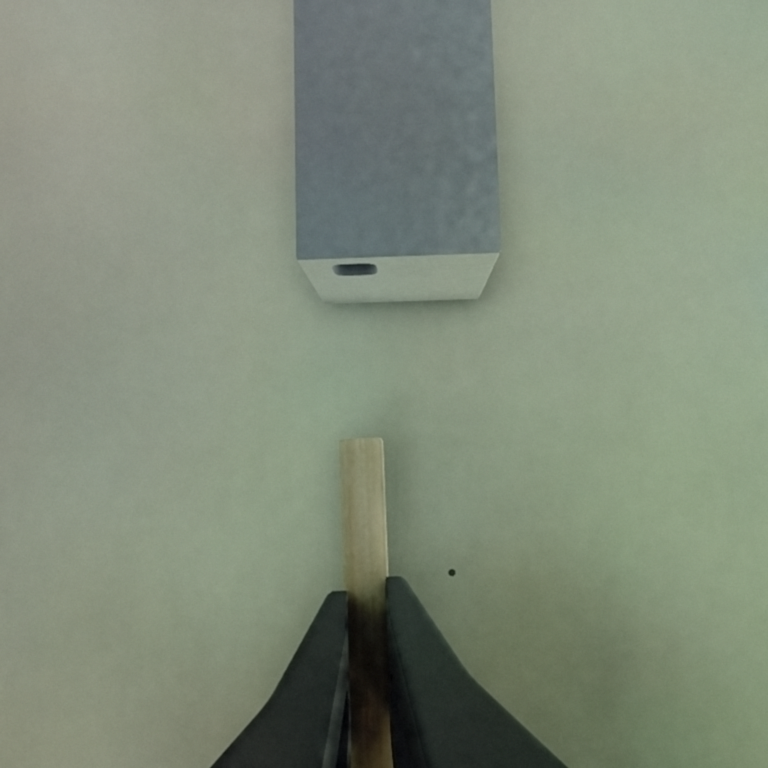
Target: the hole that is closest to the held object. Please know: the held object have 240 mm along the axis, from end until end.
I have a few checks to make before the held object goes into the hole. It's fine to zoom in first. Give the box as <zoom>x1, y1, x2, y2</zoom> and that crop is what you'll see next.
<zoom>110, 170, 540, 600</zoom>
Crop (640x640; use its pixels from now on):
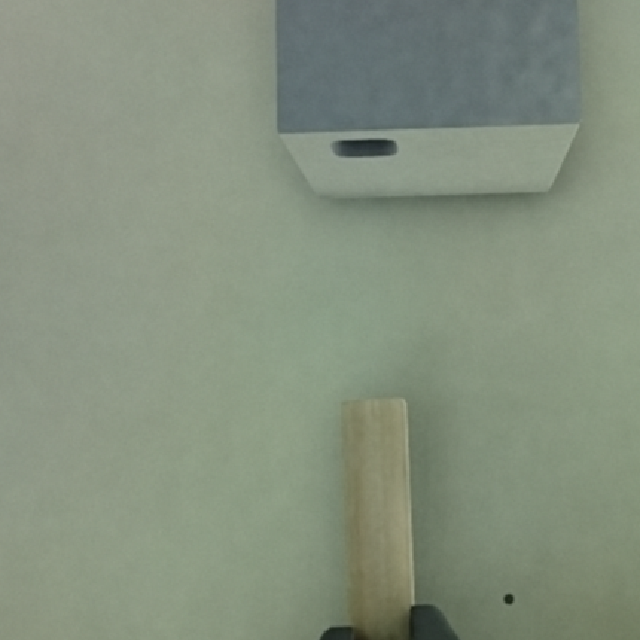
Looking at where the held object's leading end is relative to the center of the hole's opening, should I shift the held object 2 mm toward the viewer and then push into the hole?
Not yet. That move goes the wrong way. Shift the held object 2 mm away from the viewer. Then slide it straight in.
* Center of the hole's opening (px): (364, 148)
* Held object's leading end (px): (373, 399)
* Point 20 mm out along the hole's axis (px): (368, 309)
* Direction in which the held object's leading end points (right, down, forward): [-0.04, -0.99, 0.10]
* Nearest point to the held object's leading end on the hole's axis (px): (369, 400)
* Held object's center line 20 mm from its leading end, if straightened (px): (377, 572)
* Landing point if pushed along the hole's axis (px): (368, 143)
